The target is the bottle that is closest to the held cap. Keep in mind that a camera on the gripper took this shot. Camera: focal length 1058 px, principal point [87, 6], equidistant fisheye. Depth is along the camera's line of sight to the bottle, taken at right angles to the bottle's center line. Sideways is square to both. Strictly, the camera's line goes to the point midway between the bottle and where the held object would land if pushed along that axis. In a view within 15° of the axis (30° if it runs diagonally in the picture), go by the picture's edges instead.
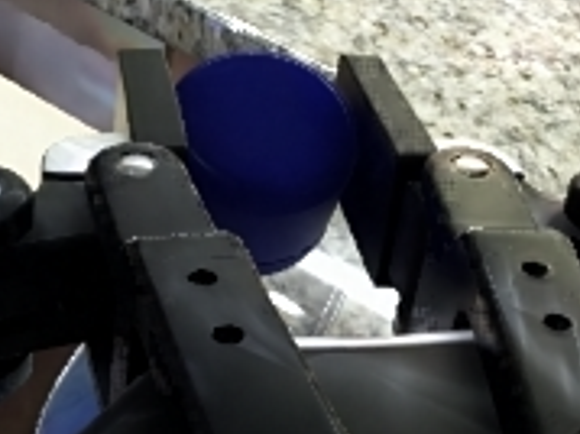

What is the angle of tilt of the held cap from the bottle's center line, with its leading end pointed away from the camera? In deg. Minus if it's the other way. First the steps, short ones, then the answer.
Leading end at [241, 198]
20 mm back along its center line: [262, 125]
If it were straight, that would be at [270, 107]
The difference has a component of 17.4 px closer to the camera
At about 4.16 px/mm, that's 17.4 / 4.16 = 4.2 mm
Its rear end leans asin(4.2 / 20) = 12° that way, so its leading end points farther from the camera
=> 12

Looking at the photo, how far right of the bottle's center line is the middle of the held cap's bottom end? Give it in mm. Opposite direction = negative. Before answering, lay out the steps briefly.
Leading end at [241, 198], bottle at [275, 276]
Gap along the axis ≈ 13.6 mm
Pushed straight on, it lands at [223, 252]
Its miss has a component of 56.8 px left
Scale that way ≈ 5.78 px/mm
Offset = 56.8 / 5.78 = 9.8 mm
=> -9.8
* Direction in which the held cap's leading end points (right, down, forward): [-0.04, 0.69, 0.73]
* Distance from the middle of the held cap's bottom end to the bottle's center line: 9.9 mm
